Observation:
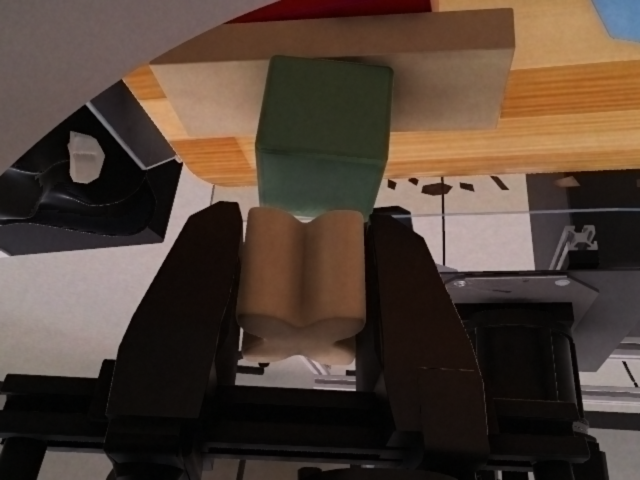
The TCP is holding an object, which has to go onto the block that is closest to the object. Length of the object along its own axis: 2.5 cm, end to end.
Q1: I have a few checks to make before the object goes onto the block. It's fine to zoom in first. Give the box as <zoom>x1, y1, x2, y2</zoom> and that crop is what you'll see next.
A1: <zoom>140, 100, 450, 410</zoom>
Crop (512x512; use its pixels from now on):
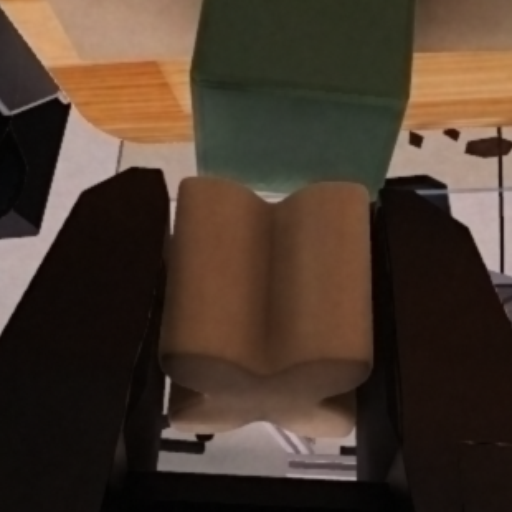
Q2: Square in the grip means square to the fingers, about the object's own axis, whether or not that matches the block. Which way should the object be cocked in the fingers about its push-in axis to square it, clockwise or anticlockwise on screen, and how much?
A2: clockwise, 2°
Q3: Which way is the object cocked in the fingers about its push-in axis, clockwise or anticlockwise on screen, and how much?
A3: anticlockwise, 2°
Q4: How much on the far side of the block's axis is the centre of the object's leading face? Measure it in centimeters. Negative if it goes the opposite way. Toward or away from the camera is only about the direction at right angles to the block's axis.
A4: -0.02
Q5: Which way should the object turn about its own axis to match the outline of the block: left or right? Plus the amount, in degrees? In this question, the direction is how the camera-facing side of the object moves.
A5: Right, 1 deg
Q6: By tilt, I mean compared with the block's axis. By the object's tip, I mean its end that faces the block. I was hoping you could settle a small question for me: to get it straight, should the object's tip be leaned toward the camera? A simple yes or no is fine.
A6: Yes
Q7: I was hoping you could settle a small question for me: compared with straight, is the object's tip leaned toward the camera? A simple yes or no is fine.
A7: No
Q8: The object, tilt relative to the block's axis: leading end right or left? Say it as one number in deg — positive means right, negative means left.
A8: -3
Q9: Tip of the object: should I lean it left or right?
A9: Right.
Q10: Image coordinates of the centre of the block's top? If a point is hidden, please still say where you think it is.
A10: (291, 150)
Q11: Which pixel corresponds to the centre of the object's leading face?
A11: (271, 229)
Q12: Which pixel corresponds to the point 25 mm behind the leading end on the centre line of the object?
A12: (263, 400)
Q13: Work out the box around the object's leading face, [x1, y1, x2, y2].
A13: [177, 169, 371, 280]
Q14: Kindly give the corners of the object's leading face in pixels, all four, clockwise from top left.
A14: (177, 169), (371, 179), (350, 280), (185, 272)
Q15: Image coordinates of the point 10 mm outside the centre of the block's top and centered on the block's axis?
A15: (285, 211)
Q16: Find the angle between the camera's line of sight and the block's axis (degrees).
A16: 58 deg
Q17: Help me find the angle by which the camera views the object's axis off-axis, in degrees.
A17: 56 deg
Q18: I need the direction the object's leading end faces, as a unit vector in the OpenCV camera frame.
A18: [0.02, -0.83, 0.56]
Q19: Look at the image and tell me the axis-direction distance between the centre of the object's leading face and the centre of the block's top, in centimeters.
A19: 1.32 cm
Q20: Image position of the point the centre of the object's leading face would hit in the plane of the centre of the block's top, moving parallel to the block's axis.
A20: (280, 148)
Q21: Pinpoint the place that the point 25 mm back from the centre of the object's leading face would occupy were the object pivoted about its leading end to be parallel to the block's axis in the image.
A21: (250, 408)
